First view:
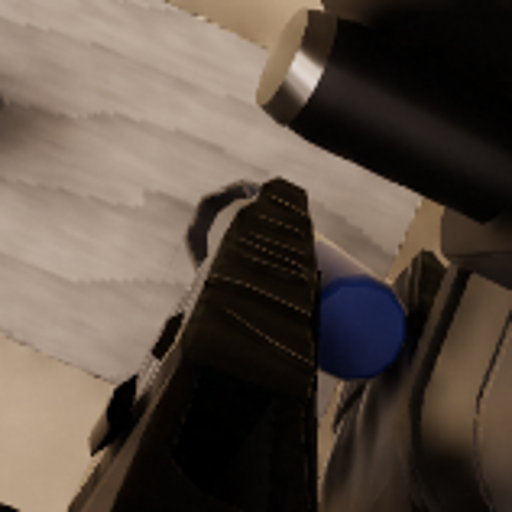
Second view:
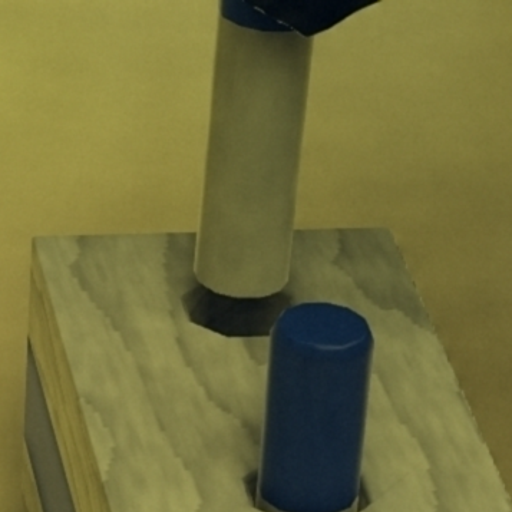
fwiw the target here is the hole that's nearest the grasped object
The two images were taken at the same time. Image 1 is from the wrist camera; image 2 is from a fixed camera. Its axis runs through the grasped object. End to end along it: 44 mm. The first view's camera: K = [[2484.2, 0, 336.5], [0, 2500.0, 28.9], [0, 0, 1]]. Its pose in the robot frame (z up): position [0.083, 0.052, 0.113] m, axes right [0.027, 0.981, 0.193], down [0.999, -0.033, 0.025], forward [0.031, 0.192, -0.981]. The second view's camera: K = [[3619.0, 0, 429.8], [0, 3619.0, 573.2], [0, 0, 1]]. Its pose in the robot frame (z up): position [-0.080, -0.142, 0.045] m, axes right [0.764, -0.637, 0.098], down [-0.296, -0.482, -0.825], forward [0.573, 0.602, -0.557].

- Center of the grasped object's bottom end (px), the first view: (251, 242)
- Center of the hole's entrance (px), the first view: (242, 239)
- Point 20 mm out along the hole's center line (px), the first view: (276, 263)
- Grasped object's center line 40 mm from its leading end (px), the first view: (346, 321)
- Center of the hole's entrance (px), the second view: (241, 306)
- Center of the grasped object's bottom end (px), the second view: (240, 278)
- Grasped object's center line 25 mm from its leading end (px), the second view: (264, 33)
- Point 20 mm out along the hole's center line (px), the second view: (256, 119)
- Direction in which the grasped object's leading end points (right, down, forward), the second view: [-0.12, 0.86, 0.50]
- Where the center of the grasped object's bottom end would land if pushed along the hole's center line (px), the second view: (238, 304)
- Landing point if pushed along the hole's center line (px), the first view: (246, 239)
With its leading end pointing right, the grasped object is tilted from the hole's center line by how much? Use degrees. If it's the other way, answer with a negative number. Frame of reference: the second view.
-1
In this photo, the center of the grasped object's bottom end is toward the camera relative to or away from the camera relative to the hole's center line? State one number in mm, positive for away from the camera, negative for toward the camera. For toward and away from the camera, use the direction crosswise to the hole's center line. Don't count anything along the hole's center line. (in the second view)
0
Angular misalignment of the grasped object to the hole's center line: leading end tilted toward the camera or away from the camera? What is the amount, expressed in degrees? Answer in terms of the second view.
Toward, 3 deg
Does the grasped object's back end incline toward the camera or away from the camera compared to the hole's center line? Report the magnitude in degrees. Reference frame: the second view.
Away, 3 deg
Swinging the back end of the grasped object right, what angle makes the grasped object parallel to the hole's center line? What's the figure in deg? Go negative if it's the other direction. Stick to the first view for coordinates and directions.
-2
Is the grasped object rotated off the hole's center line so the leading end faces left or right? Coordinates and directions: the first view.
Left
